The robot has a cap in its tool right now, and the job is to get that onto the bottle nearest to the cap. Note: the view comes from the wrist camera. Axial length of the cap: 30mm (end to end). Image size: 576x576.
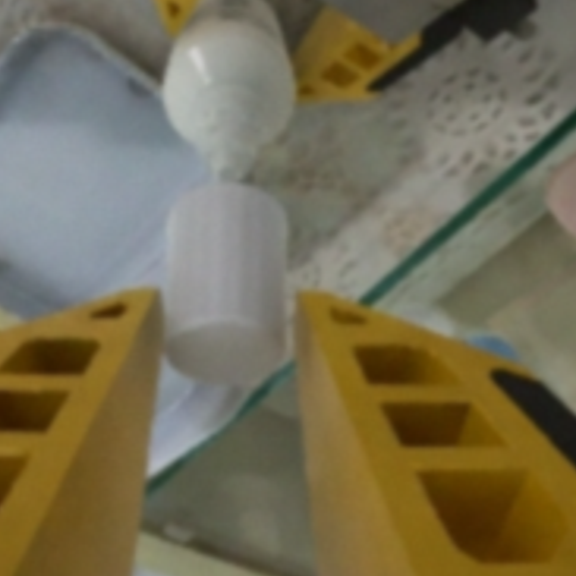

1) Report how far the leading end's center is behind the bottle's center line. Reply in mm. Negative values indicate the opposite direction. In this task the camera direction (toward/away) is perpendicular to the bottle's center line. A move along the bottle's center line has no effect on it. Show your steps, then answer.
Leading end at (227, 225), bottle at (228, 174)
Gap along the axis ≈ 23.3 mm
Pushed straight on, it lands at (229, 168)
Its miss has a component of 5.7 px toward the viewer
Scale that way ≈ 3.45 px/mm
Offset = 5.7 / 3.45 = 1.7 mm
Final answer: -1.7
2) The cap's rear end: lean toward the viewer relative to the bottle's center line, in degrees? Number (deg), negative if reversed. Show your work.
If it were straight, the cap would be seen about 37° from end-on
It's seen about 45° from end-on
Its rear end leans 45 - 37 = 8° away from the viewer, so its leading end points toward the viewer
Final answer: -8
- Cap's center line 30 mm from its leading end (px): (224, 357)
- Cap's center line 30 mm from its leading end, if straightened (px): (223, 339)
